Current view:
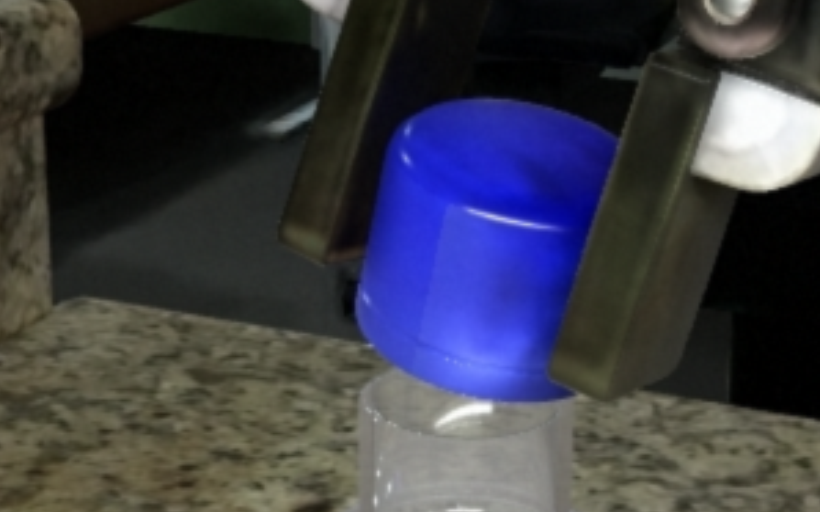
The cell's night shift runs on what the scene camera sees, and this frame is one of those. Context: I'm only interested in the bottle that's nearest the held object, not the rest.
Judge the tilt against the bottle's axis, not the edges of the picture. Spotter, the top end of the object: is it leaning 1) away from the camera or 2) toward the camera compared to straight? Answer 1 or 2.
2
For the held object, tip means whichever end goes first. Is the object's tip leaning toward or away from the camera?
It's leaning away from the camera.
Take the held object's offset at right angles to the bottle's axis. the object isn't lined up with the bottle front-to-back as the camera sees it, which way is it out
forward, toward the camera
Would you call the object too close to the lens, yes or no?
Yes
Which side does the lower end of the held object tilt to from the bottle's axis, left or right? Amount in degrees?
left, 9.4°
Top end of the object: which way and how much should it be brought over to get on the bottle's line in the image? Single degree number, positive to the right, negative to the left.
-9.4°
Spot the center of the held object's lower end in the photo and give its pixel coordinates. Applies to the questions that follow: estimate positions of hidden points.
(486, 328)
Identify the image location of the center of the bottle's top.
(466, 398)
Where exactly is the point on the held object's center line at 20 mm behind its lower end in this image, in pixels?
(519, 176)
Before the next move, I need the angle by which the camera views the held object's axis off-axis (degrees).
59.4°
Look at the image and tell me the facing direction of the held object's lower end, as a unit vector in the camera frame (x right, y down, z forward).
[-0.15, 0.87, 0.48]
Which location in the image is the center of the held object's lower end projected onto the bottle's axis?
(467, 323)
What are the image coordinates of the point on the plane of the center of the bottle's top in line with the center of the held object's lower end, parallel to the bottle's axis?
(485, 404)
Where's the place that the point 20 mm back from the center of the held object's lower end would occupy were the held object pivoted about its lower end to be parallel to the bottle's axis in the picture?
(490, 161)
